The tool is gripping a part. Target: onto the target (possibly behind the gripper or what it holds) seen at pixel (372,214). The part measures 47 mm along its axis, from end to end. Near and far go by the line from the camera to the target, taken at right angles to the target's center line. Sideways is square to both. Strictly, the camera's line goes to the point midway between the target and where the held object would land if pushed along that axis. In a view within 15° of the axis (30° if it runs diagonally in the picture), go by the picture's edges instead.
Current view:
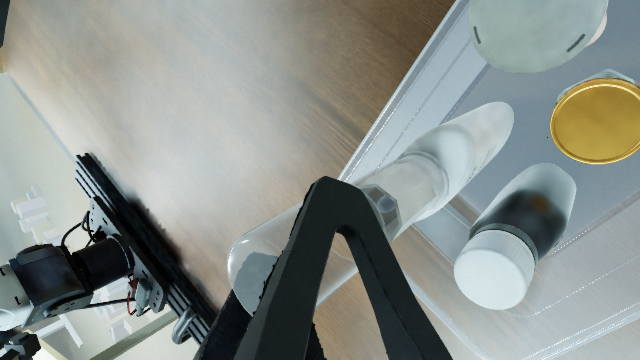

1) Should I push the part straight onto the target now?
No. Move the part 0.24 cm down in the image and 0.29 cm towards the camera. Then guide it straight on.
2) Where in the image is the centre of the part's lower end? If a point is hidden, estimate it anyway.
[347, 223]
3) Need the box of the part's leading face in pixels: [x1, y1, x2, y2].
[313, 183, 385, 261]
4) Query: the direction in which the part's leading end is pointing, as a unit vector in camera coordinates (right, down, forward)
[0.58, -0.29, 0.76]
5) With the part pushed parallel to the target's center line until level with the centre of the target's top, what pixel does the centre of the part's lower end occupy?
[363, 212]
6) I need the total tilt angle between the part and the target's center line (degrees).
1
